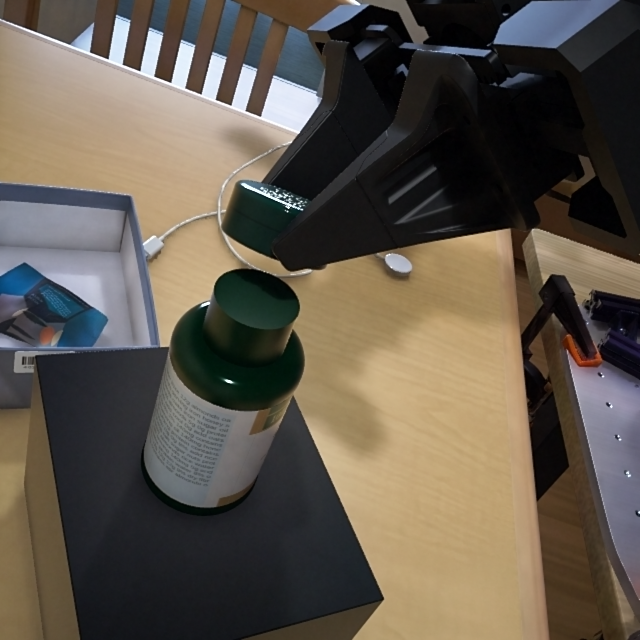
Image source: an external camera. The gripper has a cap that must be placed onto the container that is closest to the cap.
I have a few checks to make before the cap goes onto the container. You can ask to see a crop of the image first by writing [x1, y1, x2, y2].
[180, 140, 370, 330]
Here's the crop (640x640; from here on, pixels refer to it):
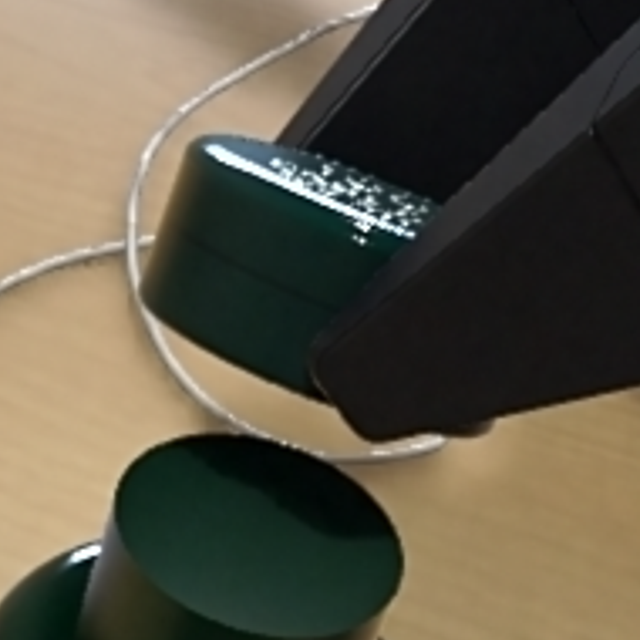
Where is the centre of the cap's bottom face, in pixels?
[315, 362]
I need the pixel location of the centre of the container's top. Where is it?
[261, 530]
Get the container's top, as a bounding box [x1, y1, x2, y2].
[113, 432, 404, 638]
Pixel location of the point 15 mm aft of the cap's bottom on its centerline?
[367, 227]
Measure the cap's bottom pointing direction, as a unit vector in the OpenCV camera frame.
[-0.37, 0.89, 0.25]
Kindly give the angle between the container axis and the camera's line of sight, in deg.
50 degrees
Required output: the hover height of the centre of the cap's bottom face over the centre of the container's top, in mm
14 mm
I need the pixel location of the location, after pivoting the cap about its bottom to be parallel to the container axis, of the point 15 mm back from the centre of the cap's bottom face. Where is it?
[354, 246]
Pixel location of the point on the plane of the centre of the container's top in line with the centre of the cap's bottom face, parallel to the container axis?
[280, 462]
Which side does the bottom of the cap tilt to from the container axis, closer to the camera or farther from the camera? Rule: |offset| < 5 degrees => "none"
closer
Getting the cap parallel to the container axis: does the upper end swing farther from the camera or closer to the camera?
closer
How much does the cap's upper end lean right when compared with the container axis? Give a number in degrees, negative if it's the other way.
+2
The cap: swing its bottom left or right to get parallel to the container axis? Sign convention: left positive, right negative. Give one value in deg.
-2
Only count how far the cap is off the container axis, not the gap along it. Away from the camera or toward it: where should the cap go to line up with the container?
Toward it
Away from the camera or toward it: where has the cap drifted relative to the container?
Away from it
